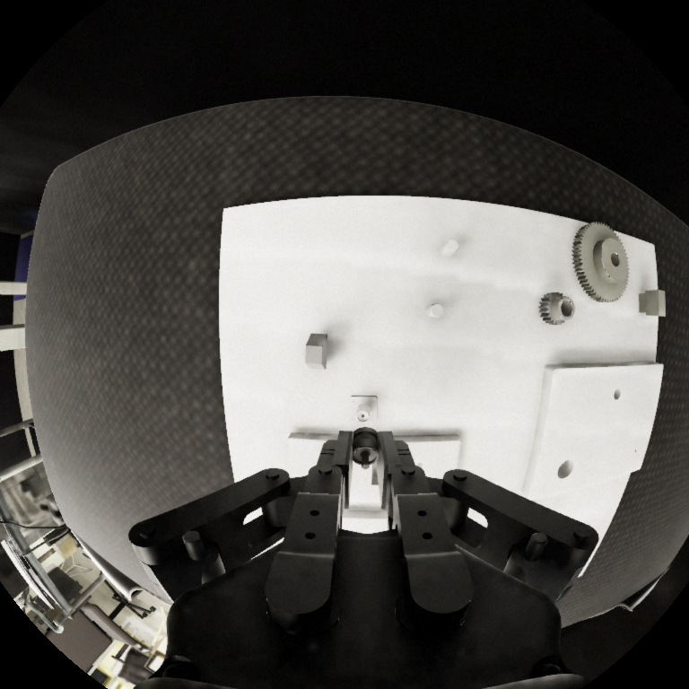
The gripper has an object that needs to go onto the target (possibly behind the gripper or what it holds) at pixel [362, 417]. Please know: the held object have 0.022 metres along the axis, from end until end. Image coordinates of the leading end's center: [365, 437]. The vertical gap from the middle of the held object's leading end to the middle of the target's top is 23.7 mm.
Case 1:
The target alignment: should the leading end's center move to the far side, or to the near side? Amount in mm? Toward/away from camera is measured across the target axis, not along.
Near side, 2.6 mm

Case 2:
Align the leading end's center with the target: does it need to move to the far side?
No

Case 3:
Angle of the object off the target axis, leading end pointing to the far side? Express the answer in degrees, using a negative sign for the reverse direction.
-16

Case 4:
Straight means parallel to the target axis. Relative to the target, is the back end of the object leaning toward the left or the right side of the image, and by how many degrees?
Toward the right side, 3 degrees

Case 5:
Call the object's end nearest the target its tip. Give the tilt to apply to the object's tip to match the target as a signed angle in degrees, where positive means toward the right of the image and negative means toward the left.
+3°
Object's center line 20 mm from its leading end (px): [365, 463]
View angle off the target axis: 20°
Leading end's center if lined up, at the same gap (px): [361, 432]
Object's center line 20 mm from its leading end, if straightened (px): [364, 454]
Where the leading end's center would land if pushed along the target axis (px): [365, 421]
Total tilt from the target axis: 16°
